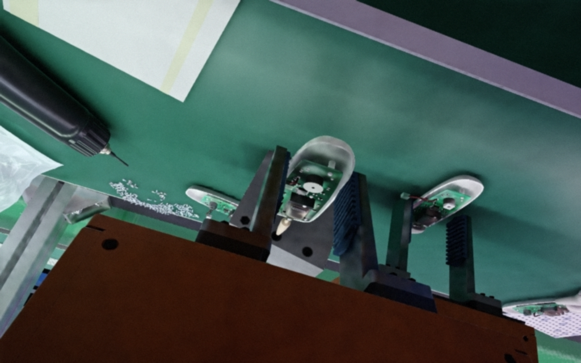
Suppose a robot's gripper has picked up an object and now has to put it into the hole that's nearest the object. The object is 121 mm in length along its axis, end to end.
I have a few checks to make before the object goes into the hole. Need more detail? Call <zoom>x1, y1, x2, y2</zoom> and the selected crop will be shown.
<zoom>190, 190, 290, 290</zoom>
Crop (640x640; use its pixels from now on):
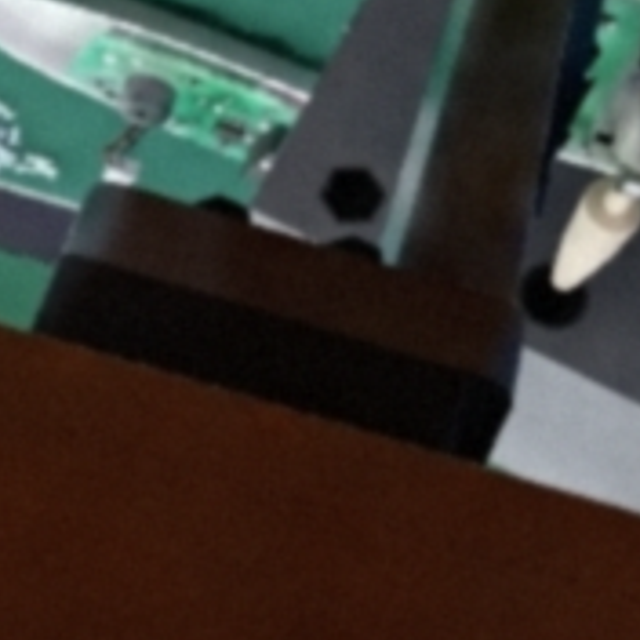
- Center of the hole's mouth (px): [552, 295]
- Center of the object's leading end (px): [563, 279]
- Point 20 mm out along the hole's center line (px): [591, 237]
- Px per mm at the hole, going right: 8.2
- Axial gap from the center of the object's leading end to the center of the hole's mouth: 10.3 mm
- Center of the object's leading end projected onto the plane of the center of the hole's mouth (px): [544, 308]
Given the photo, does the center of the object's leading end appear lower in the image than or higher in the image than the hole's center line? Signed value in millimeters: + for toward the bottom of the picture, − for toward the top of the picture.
+1.7
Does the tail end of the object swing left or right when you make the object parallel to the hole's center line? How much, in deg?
0°
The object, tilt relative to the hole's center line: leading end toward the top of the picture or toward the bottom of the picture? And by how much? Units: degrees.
0°
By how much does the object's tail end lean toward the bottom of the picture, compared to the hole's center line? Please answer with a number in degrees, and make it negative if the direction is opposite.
0
